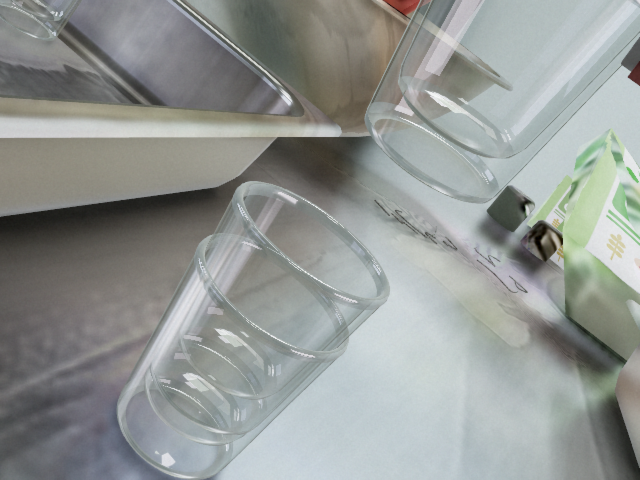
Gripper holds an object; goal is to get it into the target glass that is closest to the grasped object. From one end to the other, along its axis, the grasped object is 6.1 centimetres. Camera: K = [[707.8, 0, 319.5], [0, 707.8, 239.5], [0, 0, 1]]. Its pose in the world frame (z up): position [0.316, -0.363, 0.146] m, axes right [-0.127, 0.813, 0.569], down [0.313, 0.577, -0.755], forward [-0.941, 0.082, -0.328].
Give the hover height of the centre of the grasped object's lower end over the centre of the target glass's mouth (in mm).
36.4 mm
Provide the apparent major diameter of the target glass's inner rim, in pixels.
171 px
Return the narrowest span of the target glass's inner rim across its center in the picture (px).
56 px
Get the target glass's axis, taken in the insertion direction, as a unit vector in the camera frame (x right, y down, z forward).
[-0.57, 0.75, 0.33]
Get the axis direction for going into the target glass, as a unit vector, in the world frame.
[0.00, 0.00, -1.00]
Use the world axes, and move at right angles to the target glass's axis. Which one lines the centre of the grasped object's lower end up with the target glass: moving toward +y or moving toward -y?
-y
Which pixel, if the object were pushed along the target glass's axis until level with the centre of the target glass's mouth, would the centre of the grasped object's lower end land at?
x=347, y=260
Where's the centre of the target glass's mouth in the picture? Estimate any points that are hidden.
x=316, y=238
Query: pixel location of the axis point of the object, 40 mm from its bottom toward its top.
x=520, y=23
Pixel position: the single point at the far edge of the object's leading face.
x=439, y=138
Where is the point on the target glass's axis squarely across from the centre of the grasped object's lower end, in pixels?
x=395, y=133
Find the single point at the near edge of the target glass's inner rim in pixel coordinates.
x=295, y=262
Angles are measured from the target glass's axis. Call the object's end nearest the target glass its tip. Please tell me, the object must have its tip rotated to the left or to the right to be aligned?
To the left.
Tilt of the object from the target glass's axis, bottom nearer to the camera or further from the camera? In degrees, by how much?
Further, 10 degrees
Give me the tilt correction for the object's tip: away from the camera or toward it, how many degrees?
Toward the camera, 10°
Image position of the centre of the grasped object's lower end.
x=427, y=157
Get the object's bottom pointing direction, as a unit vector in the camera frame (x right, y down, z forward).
[-0.47, 0.74, 0.48]
